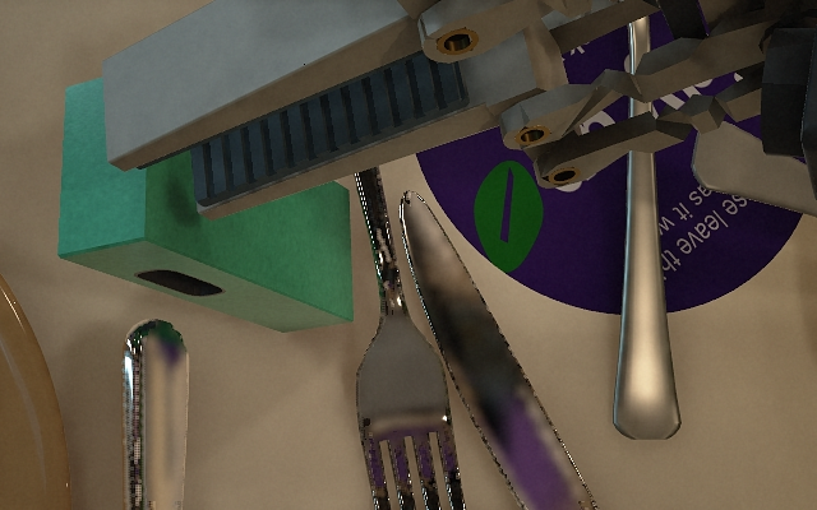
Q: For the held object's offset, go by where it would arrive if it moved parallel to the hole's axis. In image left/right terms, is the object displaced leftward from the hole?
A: Yes

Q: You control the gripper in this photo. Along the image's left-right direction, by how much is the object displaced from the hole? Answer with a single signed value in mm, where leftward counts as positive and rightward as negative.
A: +5.1 mm

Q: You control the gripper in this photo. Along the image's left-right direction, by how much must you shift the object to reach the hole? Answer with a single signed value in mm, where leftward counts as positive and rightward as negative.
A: -5.1 mm

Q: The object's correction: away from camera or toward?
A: Toward the camera.
